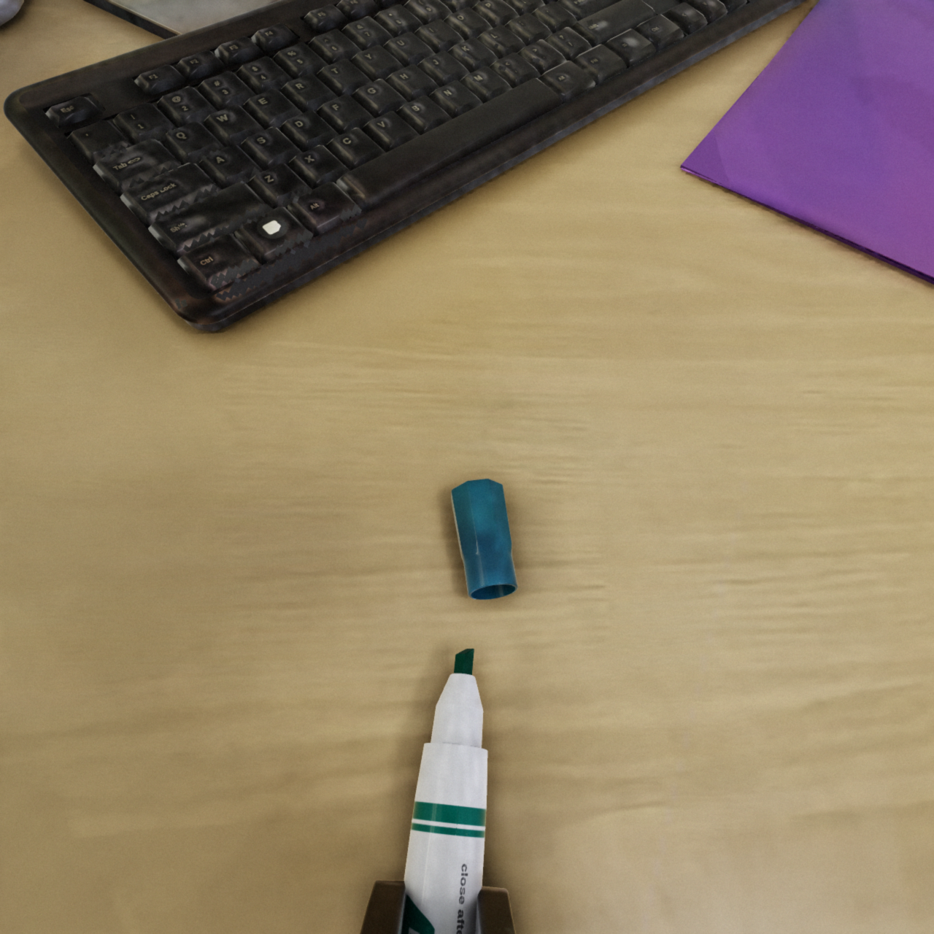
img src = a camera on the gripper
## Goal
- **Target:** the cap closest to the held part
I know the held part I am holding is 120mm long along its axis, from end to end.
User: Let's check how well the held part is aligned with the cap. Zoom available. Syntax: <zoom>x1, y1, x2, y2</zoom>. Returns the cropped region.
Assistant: <zoom>310, 510, 570, 770</zoom>
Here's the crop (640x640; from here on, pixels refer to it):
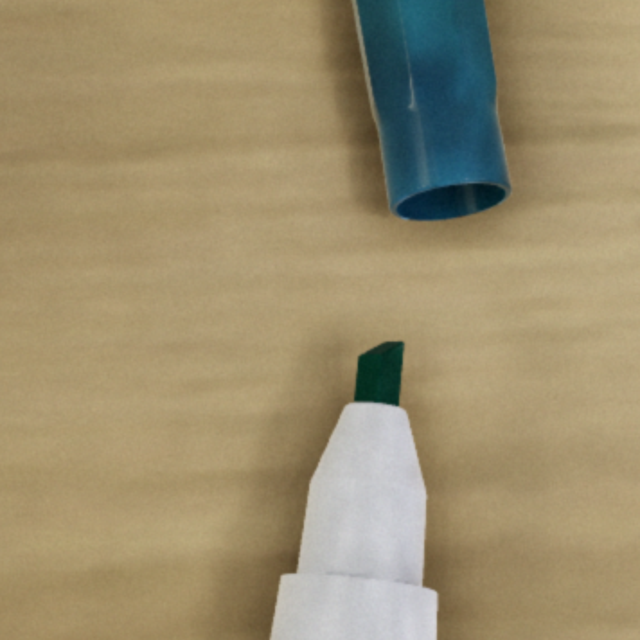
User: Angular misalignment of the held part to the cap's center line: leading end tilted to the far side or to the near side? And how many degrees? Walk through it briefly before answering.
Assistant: If it were straight, the held part would be seen about 78° from end-on
It's seen about 77° from end-on
Its back end leans 78 - 77 = 1° to the near side, so its leading end points to the far side
Final answer: 1° to the far side
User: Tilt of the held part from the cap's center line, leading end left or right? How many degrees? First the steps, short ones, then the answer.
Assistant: Leading end at [387, 338]
20 mm back along its center line: [368, 537]
If it were straight, that would be at [414, 536]
The difference has a component of 45.8 px left
At about 9.84 px/mm, that's 45.8 / 9.84 = 4.7 mm
Its back end leans asin(4.7 / 20) = 14° that way, so its leading end points right
Final answer: 14° right
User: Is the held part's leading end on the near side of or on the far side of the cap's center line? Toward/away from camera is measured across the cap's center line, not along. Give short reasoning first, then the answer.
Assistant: Leading end at [387, 338], cap at [451, 202]
Gap along the axis ≈ 15.7 mm
Pushed straight in, it lands at [367, 198]
Its miss has a component of 16.2 px to the near side
Scale that way ≈ 2.57 px/mm
Offset = 16.2 / 2.57 = 6.3 mm
Final answer: Near side
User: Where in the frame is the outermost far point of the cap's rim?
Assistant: [452, 217]
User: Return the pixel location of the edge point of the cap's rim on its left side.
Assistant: [396, 210]
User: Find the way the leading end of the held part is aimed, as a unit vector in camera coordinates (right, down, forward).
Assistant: [0.10, -0.86, 0.49]
